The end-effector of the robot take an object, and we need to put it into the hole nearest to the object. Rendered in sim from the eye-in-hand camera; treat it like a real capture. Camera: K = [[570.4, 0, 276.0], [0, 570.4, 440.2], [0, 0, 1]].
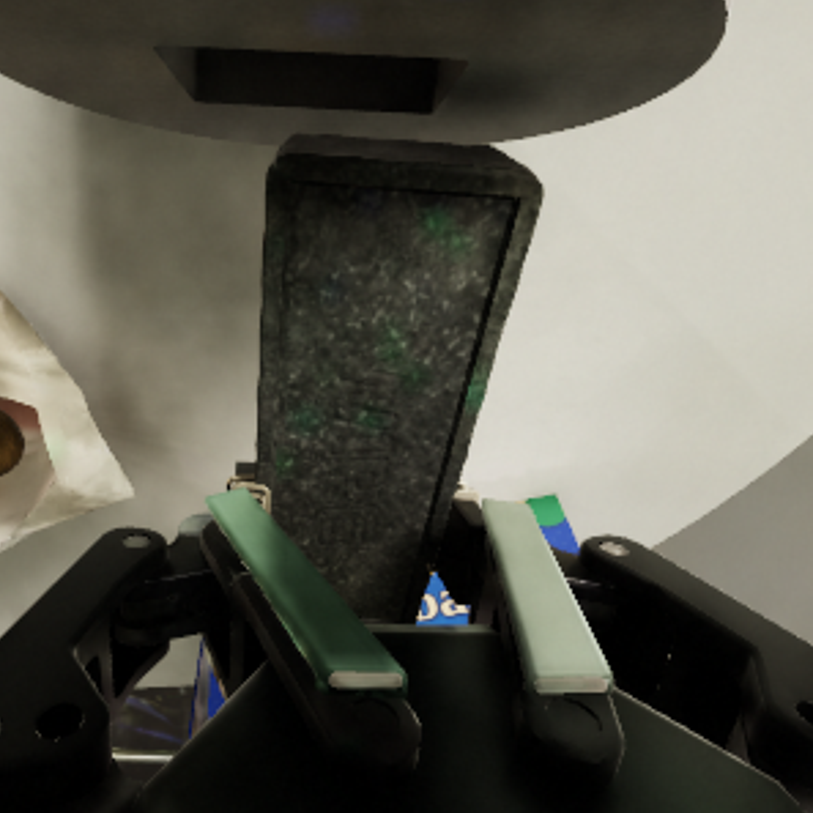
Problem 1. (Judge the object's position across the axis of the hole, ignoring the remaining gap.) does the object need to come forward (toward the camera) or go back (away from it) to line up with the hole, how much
forward, 3 mm

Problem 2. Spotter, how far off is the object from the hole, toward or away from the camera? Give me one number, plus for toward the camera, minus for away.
-3 mm

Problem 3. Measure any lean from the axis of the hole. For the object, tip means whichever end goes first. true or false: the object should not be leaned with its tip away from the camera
false

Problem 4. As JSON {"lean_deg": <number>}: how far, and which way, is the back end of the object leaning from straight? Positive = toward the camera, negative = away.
{"lean_deg": -18}

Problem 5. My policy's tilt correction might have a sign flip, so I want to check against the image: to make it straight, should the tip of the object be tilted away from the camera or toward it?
The tip should be tilted away from the camera.

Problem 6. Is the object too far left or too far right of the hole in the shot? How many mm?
Right, 18 mm

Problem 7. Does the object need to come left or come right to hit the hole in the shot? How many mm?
Left, 18 mm

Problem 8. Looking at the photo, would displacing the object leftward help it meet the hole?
Yes
